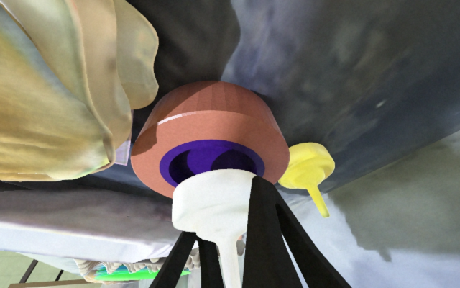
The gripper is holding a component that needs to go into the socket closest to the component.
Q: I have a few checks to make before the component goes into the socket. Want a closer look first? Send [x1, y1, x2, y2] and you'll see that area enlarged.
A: [70, 38, 320, 288]
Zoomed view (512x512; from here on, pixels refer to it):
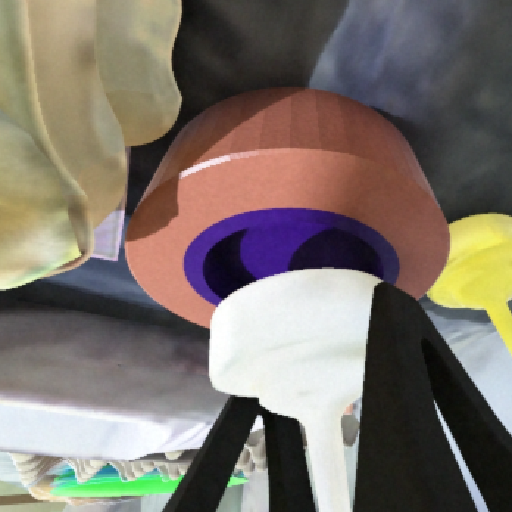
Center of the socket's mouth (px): (297, 279)
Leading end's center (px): (307, 312)
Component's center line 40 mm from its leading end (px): (331, 479)
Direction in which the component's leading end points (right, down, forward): [-0.18, -0.75, 0.63]
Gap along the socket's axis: 0.95 cm
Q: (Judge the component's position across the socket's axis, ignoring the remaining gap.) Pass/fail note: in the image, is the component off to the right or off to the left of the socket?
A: Off to the right
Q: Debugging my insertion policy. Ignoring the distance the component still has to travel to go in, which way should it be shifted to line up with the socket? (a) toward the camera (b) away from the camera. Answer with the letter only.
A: a
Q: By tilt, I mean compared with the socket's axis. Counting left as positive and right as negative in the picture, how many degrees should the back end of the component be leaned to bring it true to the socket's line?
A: 7°
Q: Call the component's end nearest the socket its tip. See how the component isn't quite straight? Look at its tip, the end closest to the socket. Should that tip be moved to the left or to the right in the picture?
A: Right
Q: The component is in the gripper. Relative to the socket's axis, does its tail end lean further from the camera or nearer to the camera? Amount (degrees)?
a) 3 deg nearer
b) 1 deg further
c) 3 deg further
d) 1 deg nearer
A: c
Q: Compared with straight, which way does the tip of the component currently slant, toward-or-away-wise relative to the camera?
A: Toward the camera
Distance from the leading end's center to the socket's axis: 0.51 cm
